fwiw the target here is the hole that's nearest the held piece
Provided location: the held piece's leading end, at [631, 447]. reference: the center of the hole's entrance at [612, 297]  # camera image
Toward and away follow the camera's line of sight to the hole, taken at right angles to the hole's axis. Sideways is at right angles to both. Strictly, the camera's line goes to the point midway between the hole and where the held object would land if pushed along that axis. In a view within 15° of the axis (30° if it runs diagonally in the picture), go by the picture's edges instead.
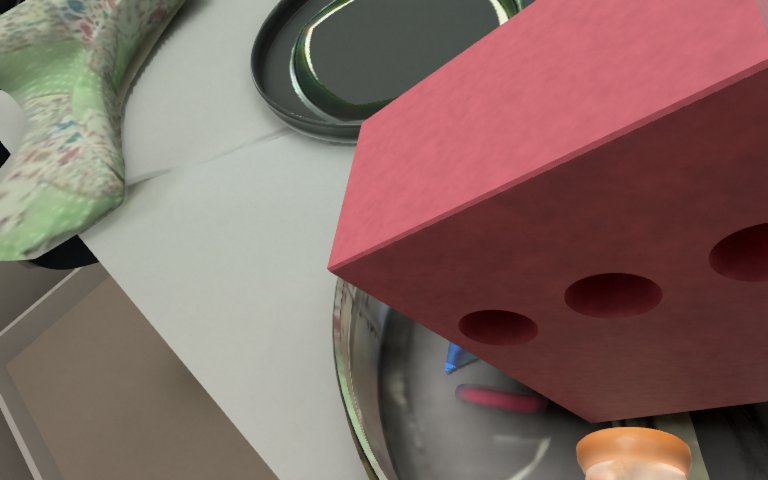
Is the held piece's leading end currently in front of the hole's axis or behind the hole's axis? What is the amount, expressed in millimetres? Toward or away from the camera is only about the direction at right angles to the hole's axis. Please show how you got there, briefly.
Leading end at [631, 447], hole at [612, 297]
Gap along the axis ≈ 32.9 mm
Pushed straight in, it lands at [617, 293]
Its miss has a component of 3.3 px toward the viewer
Scale that way ≈ 2.27 px/mm
Offset = 3.3 / 2.27 = 1.5 mm
So: 1.5 mm in front
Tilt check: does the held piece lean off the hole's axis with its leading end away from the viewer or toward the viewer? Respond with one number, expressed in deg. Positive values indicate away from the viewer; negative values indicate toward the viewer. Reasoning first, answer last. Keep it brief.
If it were straight, the held piece would be seen about 74° from end-on
It's seen about 68° from end-on
Its tail end leans 74 - 68 = 6° toward the viewer, so its leading end points away from the viewer
So: 6
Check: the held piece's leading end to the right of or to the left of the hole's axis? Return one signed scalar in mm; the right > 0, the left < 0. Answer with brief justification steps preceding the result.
Leading end at [631, 447], hole at [612, 297]
Gap along the axis ≈ 32.9 mm
Pushed straight in, it lands at [617, 293]
Its miss has a component of 5.8 px to the right
Scale that way ≈ 4.9 px/mm
Offset = 5.8 / 4.9 = 1.2 mm
So: 1.2
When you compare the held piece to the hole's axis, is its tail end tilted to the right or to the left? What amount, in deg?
2° right
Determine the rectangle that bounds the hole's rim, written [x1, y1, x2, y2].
[564, 273, 662, 318]
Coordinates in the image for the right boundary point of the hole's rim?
[662, 295]
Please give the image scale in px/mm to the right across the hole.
4.9
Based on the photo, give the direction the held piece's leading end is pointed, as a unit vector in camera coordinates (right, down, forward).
[0.15, -0.76, 0.64]
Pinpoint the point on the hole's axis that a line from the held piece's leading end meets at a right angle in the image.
[624, 449]
